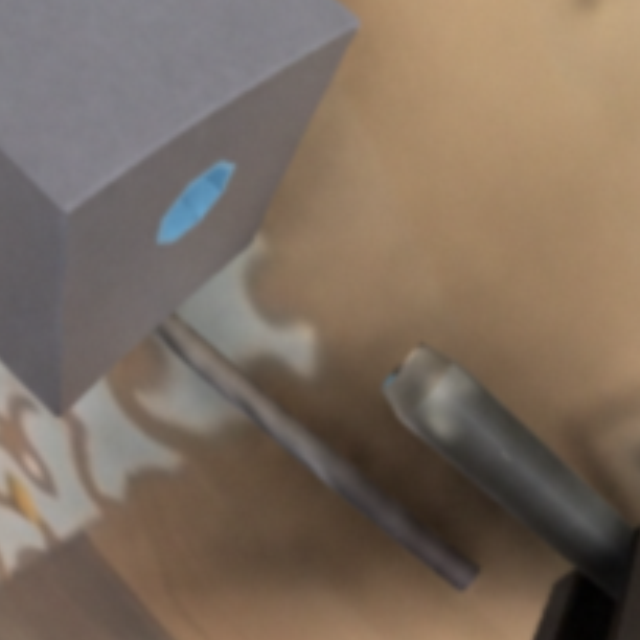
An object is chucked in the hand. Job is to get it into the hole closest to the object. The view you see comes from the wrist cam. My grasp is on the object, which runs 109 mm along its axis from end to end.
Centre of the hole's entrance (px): (195, 203)
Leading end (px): (401, 365)
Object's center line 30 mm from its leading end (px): (571, 516)
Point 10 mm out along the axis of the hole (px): (256, 258)
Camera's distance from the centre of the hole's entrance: 9.5 cm
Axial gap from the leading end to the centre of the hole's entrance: 31 mm
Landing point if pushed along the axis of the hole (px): (224, 204)
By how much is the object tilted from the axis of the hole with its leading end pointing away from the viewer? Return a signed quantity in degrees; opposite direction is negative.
-3
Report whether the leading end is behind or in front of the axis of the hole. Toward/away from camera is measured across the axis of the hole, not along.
Behind
